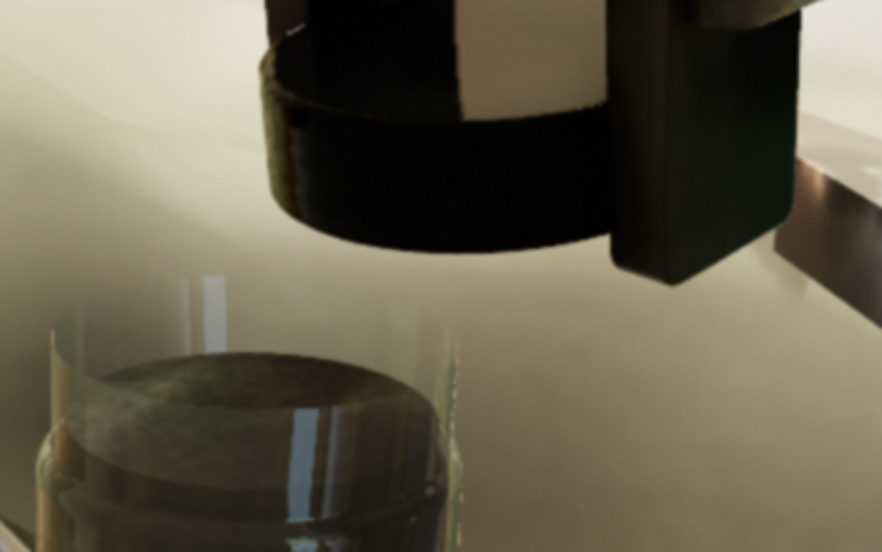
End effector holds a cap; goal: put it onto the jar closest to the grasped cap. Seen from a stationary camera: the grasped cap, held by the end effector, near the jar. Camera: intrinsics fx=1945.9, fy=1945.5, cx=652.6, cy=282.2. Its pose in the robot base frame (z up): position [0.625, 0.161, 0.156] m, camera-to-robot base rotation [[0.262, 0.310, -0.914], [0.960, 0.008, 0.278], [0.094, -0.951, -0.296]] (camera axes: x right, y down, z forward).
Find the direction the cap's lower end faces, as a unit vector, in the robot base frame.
[-0.10, 0.14, -0.99]
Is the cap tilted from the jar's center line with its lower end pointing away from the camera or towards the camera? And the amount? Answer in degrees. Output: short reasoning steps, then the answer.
Lower end at (487, 168)
10 mm back along its center line: (482, 76)
If it were straight, that would be at (494, 73)
The difference has a component of 2.4 px towards the camera
At about 2.05 px/mm, that's 2.4 / 2.05 = 1.2 mm
Its back end leans asin(1.2 / 10) = 7° that way, so its lower end points away from the camera
Answer: 7° away
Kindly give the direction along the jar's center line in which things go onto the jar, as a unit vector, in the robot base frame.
[0.00, 0.00, -1.00]
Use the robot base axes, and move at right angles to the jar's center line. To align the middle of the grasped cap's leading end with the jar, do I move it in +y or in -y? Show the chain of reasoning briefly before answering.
Move right ≈ -22.0 mm, along [0.15, 0.99, 0.00]
Move away from the camera ≈ -11.5 mm, along [-0.99, 0.15, 0.00]
y: -22.0 × 0.99 + -11.5 × 0.15 = -23.5 mm
Answer: -y
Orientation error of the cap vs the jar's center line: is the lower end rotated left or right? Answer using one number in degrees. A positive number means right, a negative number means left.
7
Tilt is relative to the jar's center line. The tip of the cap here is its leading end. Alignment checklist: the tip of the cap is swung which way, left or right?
right
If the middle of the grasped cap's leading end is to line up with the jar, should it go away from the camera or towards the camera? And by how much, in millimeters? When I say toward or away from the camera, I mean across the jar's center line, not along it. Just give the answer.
11.5 mm towards
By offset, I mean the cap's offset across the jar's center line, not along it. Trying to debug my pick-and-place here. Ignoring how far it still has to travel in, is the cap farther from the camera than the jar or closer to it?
Farther
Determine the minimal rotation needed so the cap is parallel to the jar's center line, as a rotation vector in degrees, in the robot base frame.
[-8, -6, 0]
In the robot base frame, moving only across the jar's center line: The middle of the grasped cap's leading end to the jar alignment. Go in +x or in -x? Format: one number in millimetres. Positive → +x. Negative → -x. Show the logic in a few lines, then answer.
Move right ≈ -22.0 mm, along [0.15, 0.99, 0.00]
Move away from the camera ≈ -11.5 mm, along [-0.99, 0.15, 0.00]
x: -22.0 × 0.15 + -11.5 × -0.99 = 8.1 mm
Answer: 8.1
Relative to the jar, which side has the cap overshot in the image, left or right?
Right
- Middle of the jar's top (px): (255, 415)
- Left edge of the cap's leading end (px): (270, 181)
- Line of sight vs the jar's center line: 68°
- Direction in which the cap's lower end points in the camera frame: [0.02, 0.91, 0.42]
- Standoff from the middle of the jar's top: 23.9 mm
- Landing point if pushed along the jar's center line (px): (472, 384)
